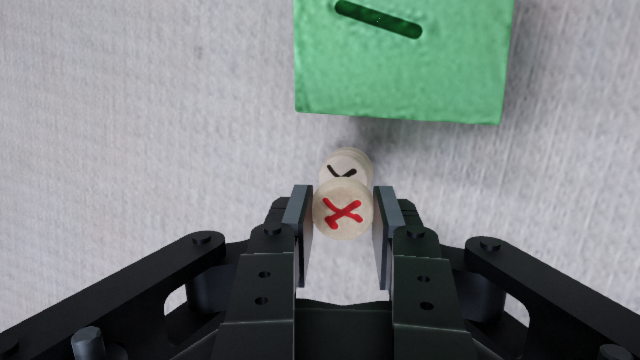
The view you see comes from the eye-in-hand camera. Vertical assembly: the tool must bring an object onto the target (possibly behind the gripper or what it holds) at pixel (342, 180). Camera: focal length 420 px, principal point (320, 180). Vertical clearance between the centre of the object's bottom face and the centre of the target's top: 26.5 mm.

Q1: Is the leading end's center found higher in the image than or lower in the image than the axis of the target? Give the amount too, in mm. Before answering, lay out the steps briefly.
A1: Leading end at (342, 203), target at (342, 180)
Gap along the axis ≈ 26.5 mm
Pushed straight on, it lands at (358, 187)
Its miss has a component of 6.0 px down in the image
Scale that way ≈ 2.13 px/mm
Offset = 6.0 / 2.13 = 2.8 mm
Final answer: 2.8 mm lower
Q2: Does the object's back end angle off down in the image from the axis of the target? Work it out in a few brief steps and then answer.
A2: Leading end at (342, 203)
10 mm back along its center line: (342, 214)
If it were straight, that would be at (335, 210)
The difference has a component of 3.8 px down in the image
At about 2.56 px/mm, that's 3.8 / 2.56 = 1.5 mm
Its back end leans asin(1.5 / 10) = 9° that way, so its leading end points up in the image
Final answer: yes
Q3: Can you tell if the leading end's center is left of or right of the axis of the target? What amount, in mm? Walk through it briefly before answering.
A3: Leading end at (342, 203), target at (342, 180)
Gap along the axis ≈ 26.5 mm
Pushed straight on, it lands at (358, 187)
Its miss has a component of 16.3 px right
Scale that way ≈ 2.14 px/mm
Offset = 16.3 / 2.14 = 7.6 mm
Final answer: 7.6 mm right
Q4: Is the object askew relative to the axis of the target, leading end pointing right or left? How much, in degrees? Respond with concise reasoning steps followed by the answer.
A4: Leading end at (342, 203)
10 mm back along its center line: (342, 214)
If it were straight, that would be at (335, 210)
The difference has a component of 6.6 px right
At about 2.6 px/mm, that's 6.6 / 2.6 = 2.5 mm
Its back end leans asin(2.5 / 10) = 14° that way, so its leading end points left
Final answer: 14° left
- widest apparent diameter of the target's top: 51 px
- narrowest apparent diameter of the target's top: 47 px
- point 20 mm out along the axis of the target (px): (329, 190)
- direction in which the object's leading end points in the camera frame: [0.06, -0.37, 0.93]
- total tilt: 17°
